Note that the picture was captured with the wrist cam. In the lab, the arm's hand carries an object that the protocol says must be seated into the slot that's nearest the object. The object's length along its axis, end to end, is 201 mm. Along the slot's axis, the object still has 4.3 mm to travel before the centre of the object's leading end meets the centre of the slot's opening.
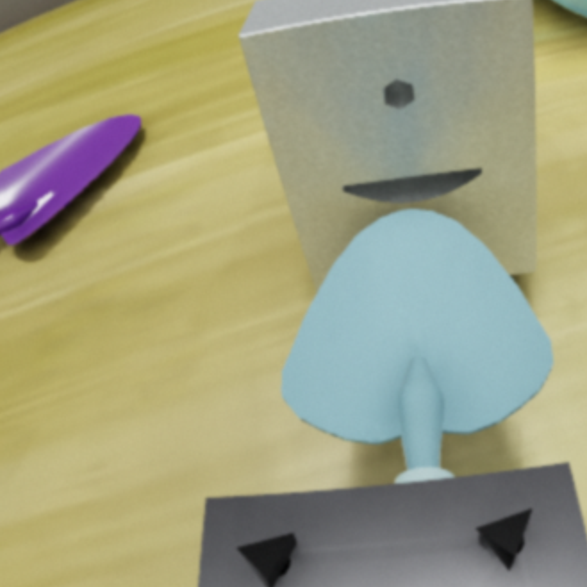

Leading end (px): [406, 211]
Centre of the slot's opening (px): [413, 189]
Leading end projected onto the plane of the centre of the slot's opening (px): [405, 203]
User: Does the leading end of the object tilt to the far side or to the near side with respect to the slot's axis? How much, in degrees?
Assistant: Near side, 2 deg
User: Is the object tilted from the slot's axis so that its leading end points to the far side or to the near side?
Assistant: Near side
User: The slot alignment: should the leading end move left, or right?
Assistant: Right
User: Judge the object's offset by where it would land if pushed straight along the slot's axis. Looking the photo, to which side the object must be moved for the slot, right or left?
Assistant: Right
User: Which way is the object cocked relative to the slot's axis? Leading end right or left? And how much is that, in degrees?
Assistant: Left, 1 deg
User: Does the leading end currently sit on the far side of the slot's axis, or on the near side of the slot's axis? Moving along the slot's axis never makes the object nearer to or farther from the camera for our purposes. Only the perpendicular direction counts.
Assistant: Far side
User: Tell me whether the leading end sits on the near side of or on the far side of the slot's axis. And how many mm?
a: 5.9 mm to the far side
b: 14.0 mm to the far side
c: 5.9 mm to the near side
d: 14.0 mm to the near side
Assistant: a
